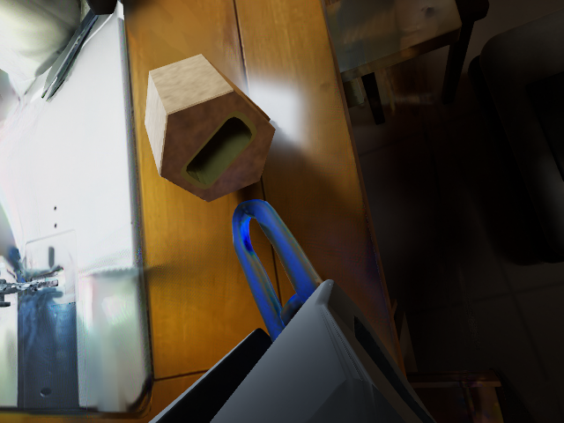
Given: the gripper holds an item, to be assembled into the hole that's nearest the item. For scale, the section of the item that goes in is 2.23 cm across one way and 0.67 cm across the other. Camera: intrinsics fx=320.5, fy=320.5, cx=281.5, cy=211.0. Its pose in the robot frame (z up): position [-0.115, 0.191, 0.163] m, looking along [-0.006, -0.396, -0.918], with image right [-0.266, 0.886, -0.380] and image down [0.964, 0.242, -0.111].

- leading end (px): (243, 205)
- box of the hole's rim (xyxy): [186, 117, 250, 184]
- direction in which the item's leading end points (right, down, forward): [-0.43, -0.74, 0.52]
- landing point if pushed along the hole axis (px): (235, 191)
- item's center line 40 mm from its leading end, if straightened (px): (286, 283)
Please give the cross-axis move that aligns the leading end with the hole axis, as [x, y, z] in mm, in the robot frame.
[-11.8, -1.0, 15.4]
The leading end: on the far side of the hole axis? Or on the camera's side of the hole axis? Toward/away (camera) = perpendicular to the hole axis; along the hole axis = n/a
far side
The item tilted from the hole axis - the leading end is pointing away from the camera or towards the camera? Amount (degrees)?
towards, 12.6°
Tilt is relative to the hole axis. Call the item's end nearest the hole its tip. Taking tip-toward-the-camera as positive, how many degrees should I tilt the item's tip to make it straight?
-12.6 degrees
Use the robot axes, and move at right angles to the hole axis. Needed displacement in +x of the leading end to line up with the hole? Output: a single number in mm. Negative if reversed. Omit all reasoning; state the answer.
-12
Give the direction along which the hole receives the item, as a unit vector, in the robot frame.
[-0.47, -0.78, -0.41]
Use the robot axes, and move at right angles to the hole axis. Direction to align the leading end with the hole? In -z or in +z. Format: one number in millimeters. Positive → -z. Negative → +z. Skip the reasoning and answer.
-15
